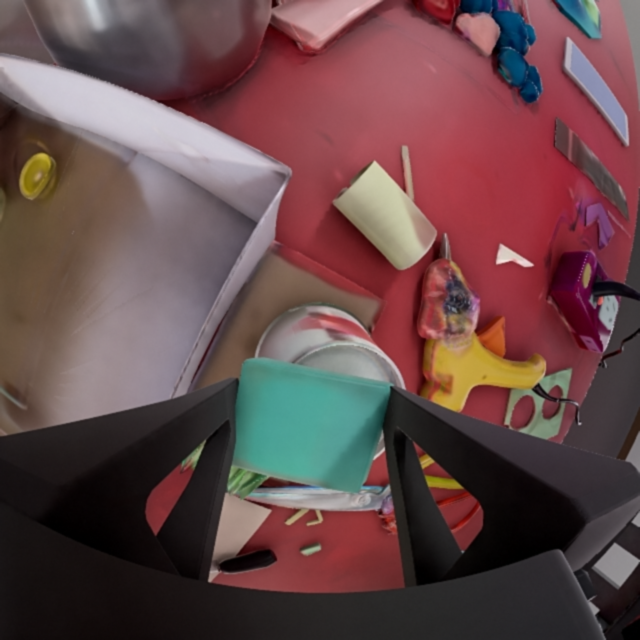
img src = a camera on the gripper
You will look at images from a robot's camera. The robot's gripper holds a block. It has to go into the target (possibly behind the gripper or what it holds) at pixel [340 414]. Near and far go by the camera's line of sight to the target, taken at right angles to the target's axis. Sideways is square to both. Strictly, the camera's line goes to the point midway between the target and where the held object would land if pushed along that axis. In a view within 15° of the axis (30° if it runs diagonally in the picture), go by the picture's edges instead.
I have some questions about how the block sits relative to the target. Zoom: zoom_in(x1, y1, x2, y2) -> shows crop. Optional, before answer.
zoom_in(110, 240, 450, 580)
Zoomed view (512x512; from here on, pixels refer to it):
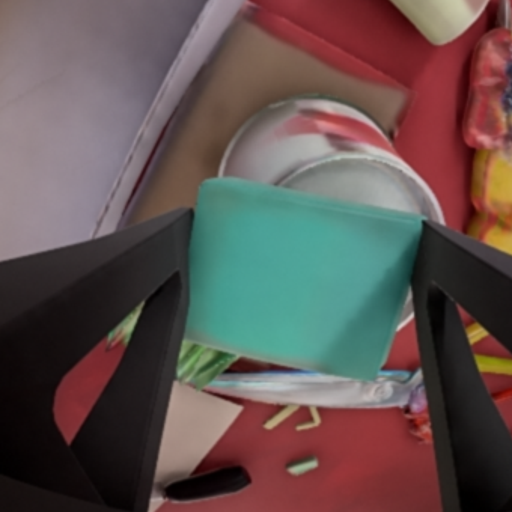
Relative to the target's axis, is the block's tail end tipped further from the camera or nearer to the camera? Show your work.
Leading end at [307, 280]
10 mm back along its center line: [308, 300]
If it were straight, that would be at [316, 301]
The difference has a component of 3.4 px nearer to the camera
At about 4.18 px/mm, that's 3.4 / 4.18 = 0.8 mm
Its tail end leans asin(0.8 / 10) = 5° that way, so its leading end points further from the camera
Answer: nearer
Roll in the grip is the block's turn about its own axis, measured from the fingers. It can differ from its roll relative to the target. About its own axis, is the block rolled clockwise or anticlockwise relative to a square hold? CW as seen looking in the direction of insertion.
clockwise
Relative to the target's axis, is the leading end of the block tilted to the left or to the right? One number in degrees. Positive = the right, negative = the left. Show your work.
Leading end at [307, 280]
10 mm back along its center line: [308, 300]
If it were straight, that would be at [316, 301]
The difference has a component of 7.0 px to the left
At about 4.88 px/mm, that's 7.0 / 4.88 = 1.4 mm
Its tail end leans asin(1.4 / 10) = 8° that way, so its leading end points to the right
Answer: 8
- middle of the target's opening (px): [347, 262]
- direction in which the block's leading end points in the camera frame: [-0.03, -0.10, 0.99]
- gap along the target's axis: 6.8 mm
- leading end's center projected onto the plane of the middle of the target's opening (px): [302, 268]
